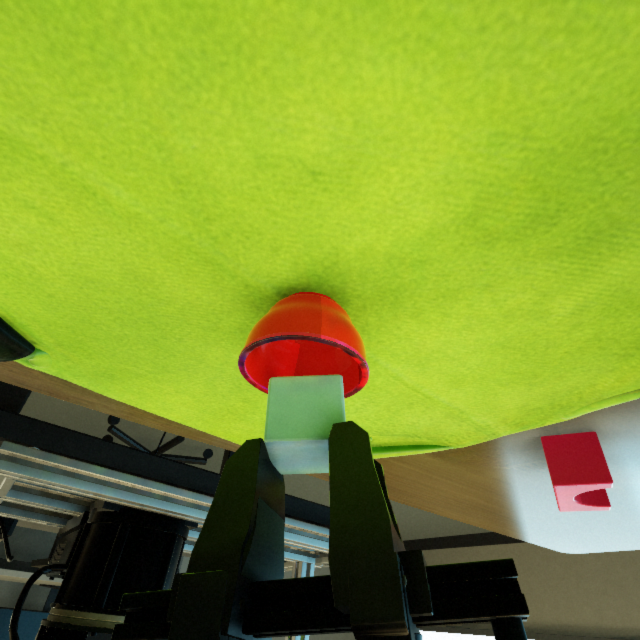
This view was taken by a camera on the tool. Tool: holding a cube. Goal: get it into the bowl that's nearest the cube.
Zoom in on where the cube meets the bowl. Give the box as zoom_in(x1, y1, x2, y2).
zoom_in(200, 270, 460, 530)
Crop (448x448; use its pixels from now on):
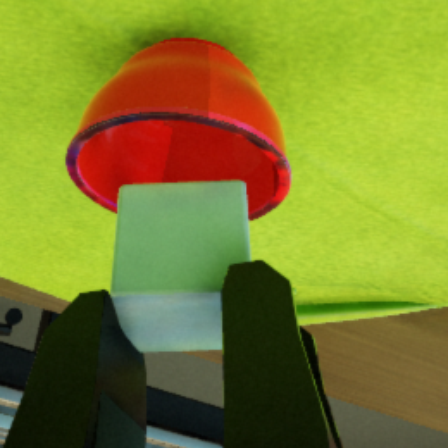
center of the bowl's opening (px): (177, 179)
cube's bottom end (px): (185, 214)
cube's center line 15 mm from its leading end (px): (185, 281)
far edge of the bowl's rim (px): (173, 224)
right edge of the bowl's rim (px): (278, 190)
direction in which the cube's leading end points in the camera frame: [-0.02, -0.72, 0.69]
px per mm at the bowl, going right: 4.8
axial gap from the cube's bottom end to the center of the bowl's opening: 8 mm
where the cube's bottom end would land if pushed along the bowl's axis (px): (189, 180)
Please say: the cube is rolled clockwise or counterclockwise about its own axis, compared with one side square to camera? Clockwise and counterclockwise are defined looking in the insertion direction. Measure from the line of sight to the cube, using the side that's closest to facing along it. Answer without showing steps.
counterclockwise
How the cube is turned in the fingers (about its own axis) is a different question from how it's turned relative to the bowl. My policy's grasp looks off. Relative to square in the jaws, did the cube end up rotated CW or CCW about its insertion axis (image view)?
CW
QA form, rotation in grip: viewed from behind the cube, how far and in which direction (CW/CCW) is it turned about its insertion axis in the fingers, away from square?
14° CW
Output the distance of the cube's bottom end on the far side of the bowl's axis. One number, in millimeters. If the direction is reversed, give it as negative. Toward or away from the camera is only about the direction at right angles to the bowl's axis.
0
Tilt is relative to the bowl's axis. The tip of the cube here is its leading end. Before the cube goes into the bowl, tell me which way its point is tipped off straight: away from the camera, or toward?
Away
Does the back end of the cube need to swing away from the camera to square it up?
Yes
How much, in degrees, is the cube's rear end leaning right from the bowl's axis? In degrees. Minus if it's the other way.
5
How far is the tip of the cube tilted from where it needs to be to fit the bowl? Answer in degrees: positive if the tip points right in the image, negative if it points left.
-5°
